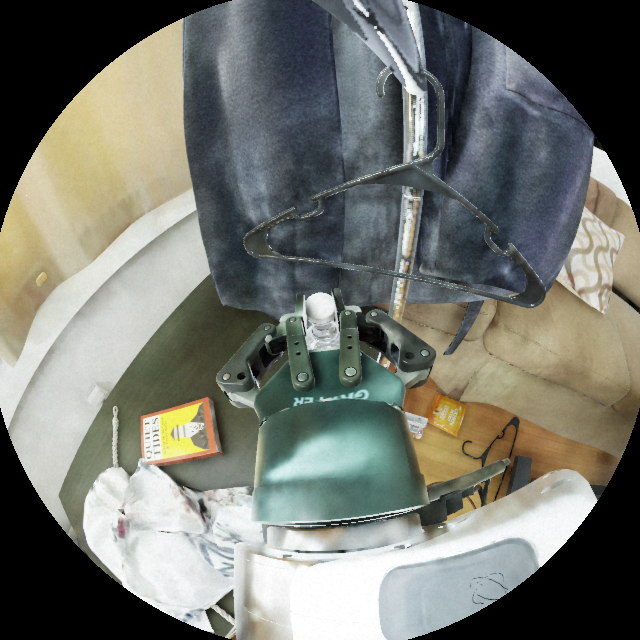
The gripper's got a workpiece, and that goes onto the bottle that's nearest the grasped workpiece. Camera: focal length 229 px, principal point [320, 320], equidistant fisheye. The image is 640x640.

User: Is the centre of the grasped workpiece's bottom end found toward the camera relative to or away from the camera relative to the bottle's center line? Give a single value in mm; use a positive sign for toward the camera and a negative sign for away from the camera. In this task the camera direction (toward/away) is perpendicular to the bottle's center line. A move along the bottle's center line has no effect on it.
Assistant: 0.2
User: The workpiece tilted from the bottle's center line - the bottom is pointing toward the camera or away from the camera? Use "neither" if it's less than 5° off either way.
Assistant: away
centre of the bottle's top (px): [322, 323]
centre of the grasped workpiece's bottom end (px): [320, 311]
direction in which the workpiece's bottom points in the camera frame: [0.08, 0.44, 0.90]
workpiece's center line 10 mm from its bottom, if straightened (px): [319, 304]
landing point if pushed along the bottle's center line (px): [322, 323]
